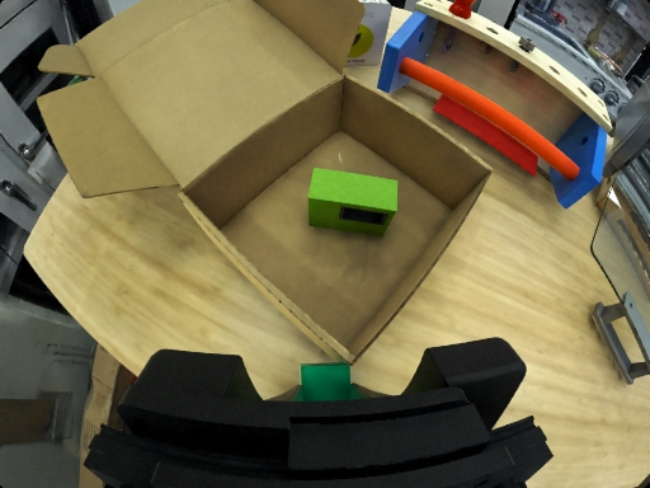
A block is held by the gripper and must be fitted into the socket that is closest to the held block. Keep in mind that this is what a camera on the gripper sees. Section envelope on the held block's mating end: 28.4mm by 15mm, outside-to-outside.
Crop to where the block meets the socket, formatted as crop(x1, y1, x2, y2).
crop(200, 100, 490, 390)
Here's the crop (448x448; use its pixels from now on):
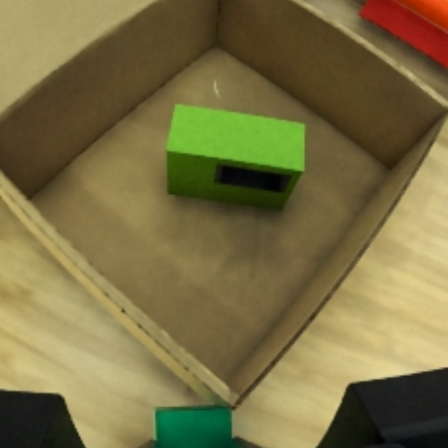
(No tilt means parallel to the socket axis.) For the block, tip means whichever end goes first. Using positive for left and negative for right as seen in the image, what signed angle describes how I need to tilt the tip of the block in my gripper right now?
-9°
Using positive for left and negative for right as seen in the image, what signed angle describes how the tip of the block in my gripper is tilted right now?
9°
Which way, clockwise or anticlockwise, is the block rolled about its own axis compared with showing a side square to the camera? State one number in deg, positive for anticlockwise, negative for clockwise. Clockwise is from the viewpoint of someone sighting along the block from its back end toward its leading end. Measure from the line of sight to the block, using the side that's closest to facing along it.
-8
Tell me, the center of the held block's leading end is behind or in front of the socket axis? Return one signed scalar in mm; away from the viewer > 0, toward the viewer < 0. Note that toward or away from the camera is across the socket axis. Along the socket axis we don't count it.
-7.6
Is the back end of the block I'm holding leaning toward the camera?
No.
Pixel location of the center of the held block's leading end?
[191, 407]
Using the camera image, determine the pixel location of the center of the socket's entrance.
[251, 179]
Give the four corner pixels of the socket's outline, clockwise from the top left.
[222, 166], [286, 175], [278, 191], [219, 182]
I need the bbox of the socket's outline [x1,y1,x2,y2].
[219, 166, 286, 191]
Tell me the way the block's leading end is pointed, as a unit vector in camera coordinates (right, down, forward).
[-0.03, -0.95, 0.32]
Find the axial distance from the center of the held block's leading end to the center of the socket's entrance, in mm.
104.8 mm
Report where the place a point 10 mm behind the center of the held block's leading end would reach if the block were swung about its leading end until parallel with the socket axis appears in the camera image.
[187, 432]
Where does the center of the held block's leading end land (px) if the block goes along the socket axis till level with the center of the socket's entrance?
[223, 167]
